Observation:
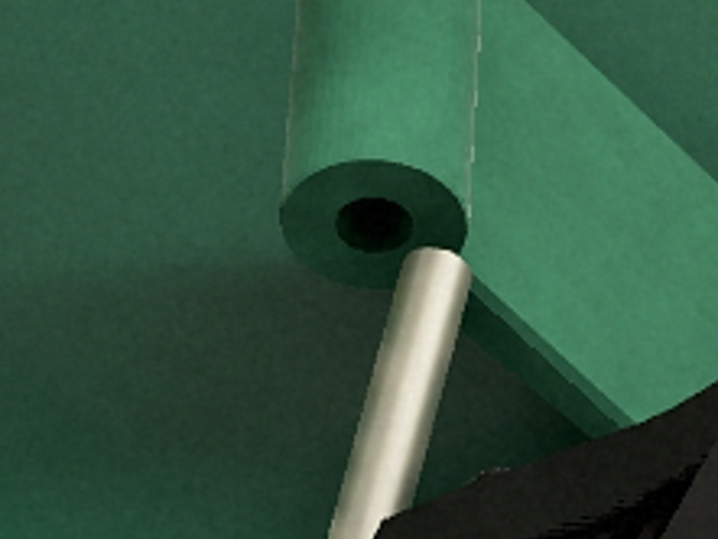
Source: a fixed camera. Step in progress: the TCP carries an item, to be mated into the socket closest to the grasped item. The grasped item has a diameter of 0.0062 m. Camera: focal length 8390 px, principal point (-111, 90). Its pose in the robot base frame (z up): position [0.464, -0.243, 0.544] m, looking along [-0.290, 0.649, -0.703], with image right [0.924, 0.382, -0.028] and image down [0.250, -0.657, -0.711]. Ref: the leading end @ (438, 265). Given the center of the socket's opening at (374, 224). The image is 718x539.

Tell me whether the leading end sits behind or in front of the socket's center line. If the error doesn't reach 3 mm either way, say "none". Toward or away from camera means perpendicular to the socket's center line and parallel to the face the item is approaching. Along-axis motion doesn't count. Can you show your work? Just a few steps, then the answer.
Leading end at (438, 265), socket at (374, 224)
Gap along the axis ≈ 6.3 mm
Pushed straight in, it lands at (441, 213)
Its miss has a component of 15.7 px toward the viewer
Scale that way ≈ 8.06 px/mm
Offset = 15.7 / 8.06 = 1.9 mm
Answer: none
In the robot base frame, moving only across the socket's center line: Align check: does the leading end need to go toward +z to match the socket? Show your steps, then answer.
Move to the right ≈ -5.8 mm, along [0.95, 0.30, -0.03]
Move away from the viewer ≈ 2.0 mm, along [-0.03, -0.01, -1.00]
z: -5.8 × -0.03 + 2.0 × -1.0 = -1.8 mm
Answer: no
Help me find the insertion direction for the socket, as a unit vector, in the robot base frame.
[-0.30, 0.95, 0.00]
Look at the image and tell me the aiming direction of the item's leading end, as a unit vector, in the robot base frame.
[-0.14, 0.98, 0.11]
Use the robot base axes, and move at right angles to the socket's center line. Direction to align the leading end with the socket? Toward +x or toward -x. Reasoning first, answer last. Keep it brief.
Move to the right ≈ -5.8 mm, along [0.95, 0.30, -0.03]
Move away from the viewer ≈ 2.0 mm, along [-0.03, -0.01, -1.00]
x: -5.8 × 0.95 + 2.0 × -0.03 = -5.6 mm
Answer: -x
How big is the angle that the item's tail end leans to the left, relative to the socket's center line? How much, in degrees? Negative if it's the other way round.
9
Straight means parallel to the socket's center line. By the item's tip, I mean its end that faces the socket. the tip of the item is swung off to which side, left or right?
right
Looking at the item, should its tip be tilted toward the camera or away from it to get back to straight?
away
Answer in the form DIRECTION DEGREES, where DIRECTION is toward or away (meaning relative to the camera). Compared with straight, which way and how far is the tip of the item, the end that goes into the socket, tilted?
toward 7
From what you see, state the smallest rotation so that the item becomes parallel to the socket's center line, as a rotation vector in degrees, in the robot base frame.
[-6, -2, 9]
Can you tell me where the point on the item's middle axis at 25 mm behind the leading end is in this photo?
(377, 494)
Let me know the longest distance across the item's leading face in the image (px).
71 px
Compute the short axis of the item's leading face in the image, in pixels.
43 px
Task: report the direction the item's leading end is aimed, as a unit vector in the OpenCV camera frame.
[0.25, -0.76, 0.60]
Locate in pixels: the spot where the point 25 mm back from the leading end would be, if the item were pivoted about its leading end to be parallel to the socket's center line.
(425, 478)
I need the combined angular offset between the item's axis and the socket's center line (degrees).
11°
